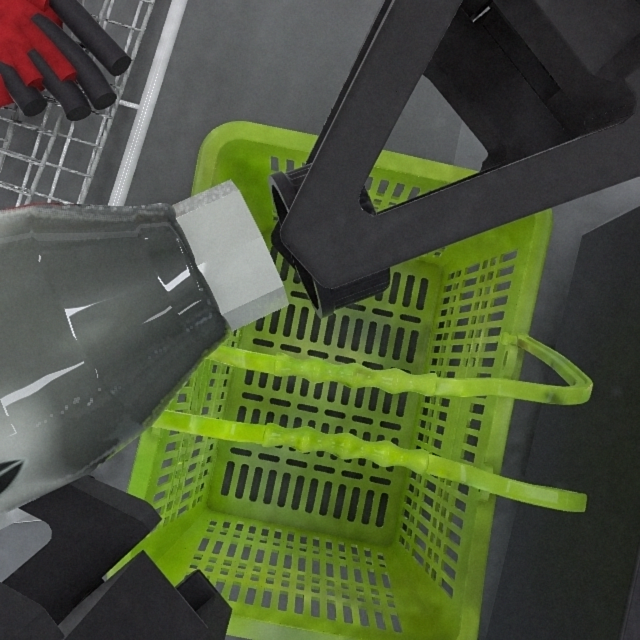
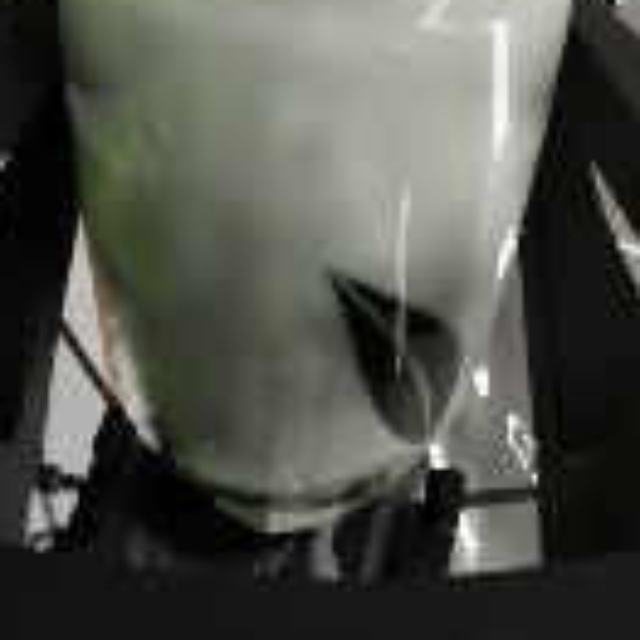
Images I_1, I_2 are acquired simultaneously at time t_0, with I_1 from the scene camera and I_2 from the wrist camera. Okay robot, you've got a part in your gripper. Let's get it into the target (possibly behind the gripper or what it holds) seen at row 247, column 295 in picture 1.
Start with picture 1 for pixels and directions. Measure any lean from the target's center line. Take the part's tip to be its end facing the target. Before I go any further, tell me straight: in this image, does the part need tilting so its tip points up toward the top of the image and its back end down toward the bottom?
No
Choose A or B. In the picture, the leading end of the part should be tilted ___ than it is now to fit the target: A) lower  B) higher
A
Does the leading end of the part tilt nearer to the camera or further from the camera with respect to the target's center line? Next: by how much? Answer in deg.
1 degree further
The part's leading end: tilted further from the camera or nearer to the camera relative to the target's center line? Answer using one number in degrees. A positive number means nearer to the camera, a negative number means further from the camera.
-1
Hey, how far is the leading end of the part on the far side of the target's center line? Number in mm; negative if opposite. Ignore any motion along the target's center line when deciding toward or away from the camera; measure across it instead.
-9.9
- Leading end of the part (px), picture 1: (260,242)
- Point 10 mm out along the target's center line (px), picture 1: (251,264)
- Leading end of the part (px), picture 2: (281,474)
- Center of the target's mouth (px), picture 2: (222,493)
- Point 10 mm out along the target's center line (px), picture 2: (222,469)
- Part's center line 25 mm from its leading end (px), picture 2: (286,412)
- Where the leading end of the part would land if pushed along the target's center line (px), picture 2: (280,491)
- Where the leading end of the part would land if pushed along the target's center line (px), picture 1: (293,230)
